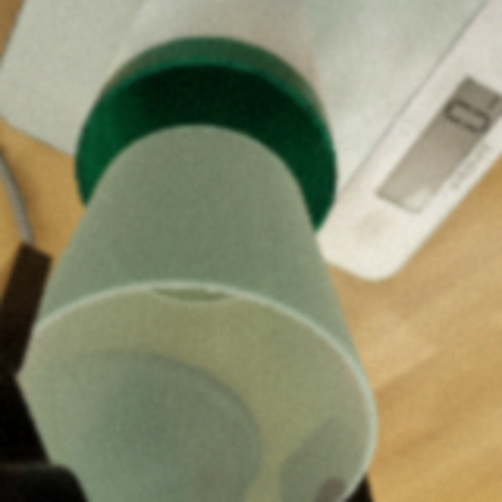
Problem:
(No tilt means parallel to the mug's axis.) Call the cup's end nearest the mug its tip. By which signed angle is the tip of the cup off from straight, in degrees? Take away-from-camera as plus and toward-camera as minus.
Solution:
+3°
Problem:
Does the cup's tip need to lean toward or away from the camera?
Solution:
It needs to lean toward the camera.
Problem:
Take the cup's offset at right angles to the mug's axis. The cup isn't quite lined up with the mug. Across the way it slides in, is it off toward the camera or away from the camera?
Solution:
away
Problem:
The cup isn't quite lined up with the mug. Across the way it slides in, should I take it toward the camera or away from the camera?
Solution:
toward
